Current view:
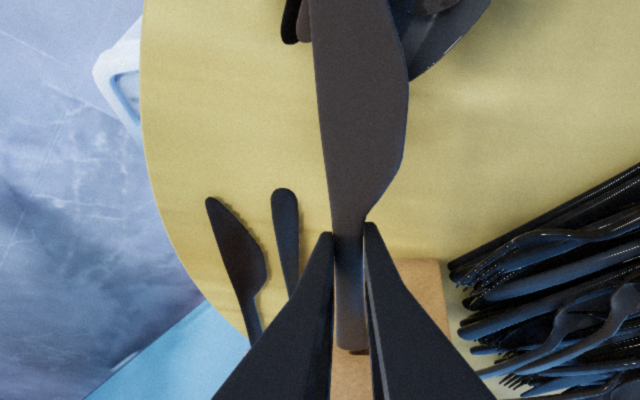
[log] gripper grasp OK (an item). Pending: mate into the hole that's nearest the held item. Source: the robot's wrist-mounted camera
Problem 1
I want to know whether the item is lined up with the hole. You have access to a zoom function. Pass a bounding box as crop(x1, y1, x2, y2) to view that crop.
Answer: crop(320, 280, 420, 380)
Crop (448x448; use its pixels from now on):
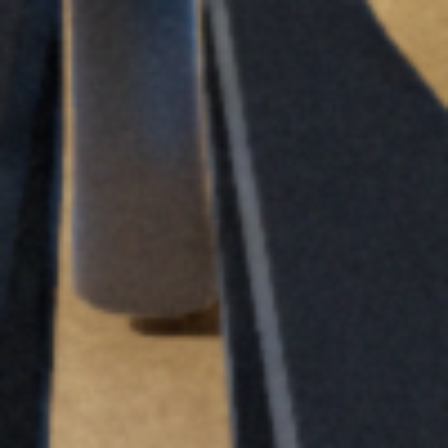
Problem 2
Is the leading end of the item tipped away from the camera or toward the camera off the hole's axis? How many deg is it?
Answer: toward, 4 deg
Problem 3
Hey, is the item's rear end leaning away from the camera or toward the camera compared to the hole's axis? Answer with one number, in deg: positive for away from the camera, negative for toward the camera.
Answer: 4
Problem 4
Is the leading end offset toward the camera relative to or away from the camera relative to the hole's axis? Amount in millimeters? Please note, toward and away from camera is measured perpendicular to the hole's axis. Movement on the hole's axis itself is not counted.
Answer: toward, 2.0 mm
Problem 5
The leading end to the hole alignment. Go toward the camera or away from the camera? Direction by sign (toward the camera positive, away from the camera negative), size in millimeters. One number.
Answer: -2.0
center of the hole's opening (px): (203,313)
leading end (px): (147,295)
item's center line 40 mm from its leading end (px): (138,54)
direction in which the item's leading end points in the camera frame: [0.07, 0.69, 0.72]
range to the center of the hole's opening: 21.4 cm
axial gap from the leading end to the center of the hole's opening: 8.6 mm
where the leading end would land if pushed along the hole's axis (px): (148,332)
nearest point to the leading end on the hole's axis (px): (203,275)
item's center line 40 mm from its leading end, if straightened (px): (140,85)
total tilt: 4 deg
